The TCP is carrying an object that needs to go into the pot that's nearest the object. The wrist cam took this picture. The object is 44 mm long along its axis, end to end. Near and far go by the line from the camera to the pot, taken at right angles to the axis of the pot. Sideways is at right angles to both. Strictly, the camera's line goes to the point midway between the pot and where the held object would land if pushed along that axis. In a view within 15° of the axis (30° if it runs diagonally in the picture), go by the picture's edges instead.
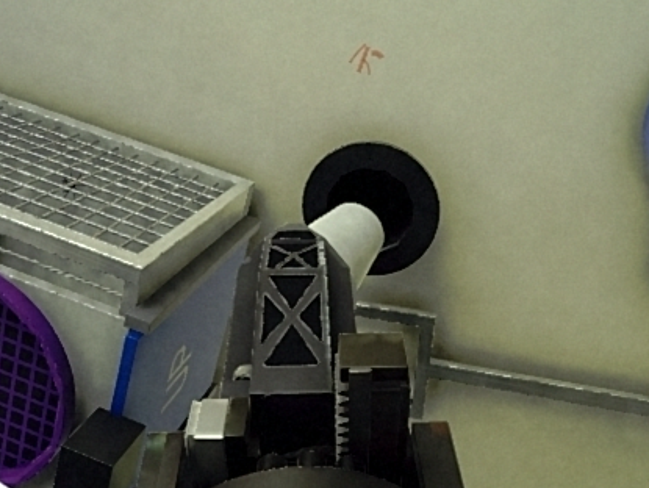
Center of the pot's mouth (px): [369, 210]
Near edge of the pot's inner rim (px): [390, 175]
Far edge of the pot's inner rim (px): [348, 244]
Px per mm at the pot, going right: 2.8
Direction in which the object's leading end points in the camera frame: [0.47, -0.47, 0.75]
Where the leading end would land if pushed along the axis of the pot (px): [365, 216]

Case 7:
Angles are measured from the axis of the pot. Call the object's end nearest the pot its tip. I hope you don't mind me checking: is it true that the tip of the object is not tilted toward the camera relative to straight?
No

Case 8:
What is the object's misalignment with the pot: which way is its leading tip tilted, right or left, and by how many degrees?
Right, 8 degrees

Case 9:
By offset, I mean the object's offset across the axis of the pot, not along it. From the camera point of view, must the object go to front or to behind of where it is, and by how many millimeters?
To front, 2.5 mm
